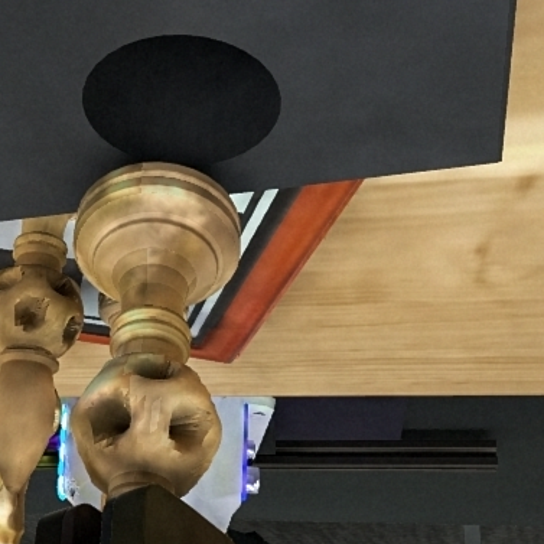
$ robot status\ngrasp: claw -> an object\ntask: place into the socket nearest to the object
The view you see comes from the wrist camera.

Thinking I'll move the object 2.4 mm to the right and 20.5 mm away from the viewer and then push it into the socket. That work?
No. That move goes the wrong way. Swing the object's back end 17° away from the viewer, pivoting on its leading end. Move the object 2.4 mm to the right and 20.5 mm toward the viewer. Then push it straight in.
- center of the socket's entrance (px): (180, 107)
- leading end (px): (157, 225)
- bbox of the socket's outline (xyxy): [82, 34, 281, 165]
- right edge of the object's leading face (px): (240, 230)

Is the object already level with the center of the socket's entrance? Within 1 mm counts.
no
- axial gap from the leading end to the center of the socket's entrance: 8.9 mm
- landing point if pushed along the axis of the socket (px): (161, 181)
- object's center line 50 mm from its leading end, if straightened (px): (137, 510)
